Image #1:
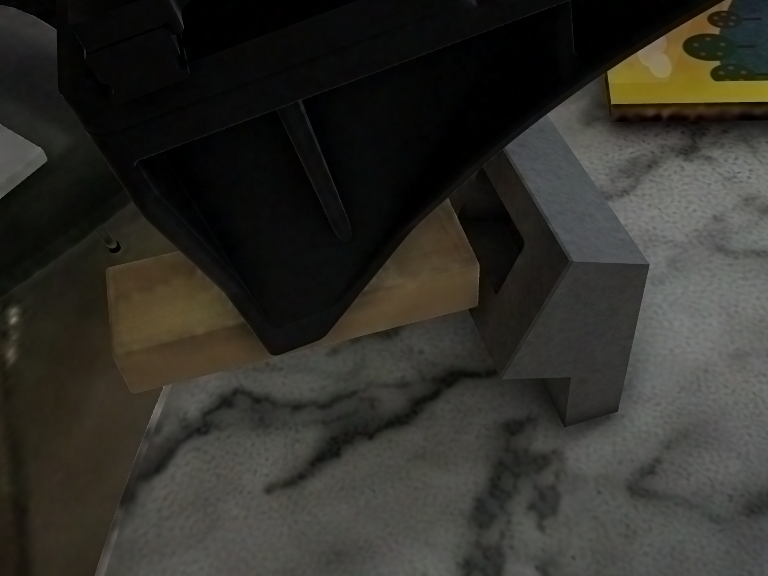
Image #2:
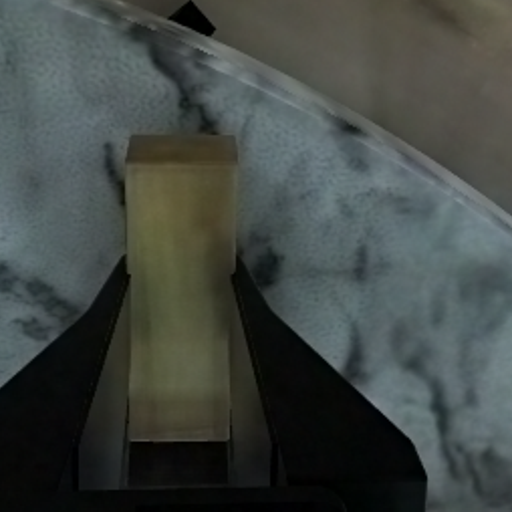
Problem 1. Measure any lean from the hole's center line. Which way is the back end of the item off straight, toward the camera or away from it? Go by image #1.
Away from the camera, by 15°.

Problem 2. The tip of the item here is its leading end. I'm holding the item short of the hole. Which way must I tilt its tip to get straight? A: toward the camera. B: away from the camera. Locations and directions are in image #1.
B

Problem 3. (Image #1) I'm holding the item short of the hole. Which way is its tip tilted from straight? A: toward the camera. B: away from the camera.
A

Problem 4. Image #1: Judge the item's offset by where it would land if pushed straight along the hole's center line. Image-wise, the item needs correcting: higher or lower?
Higher

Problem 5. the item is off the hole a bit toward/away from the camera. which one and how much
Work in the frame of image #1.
away, 4.2 mm

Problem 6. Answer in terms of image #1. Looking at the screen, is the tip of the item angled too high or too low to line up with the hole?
Too high

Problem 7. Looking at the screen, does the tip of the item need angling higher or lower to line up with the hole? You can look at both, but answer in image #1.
Lower

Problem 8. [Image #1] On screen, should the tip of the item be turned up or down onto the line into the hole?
down
